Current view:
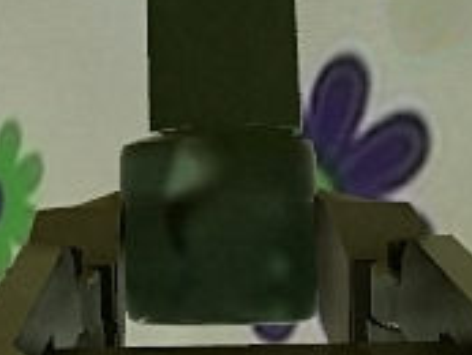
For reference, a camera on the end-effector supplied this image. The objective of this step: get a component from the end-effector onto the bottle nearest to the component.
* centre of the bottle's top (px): [227, 132]
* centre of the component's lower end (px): [216, 139]
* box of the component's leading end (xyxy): [121, 130, 312, 146]
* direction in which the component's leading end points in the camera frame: [-0.02, -0.97, 0.23]
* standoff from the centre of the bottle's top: 1.2 mm
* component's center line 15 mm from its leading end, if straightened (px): [219, 233]

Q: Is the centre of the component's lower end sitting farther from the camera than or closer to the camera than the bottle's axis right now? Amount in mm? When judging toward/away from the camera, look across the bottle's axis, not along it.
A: Can't tell exactly from this view: probably between 13.0 mm closer and 6.0 mm farther. A closer look or another angle would help.

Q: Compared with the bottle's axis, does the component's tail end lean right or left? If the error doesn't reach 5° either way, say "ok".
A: ok

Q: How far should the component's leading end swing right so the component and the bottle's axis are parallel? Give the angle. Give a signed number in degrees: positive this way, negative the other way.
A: 0

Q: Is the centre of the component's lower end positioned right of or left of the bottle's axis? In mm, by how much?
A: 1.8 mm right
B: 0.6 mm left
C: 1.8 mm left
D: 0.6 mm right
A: C

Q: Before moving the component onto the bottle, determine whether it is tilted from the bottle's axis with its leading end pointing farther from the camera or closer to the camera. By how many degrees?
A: 1° closer
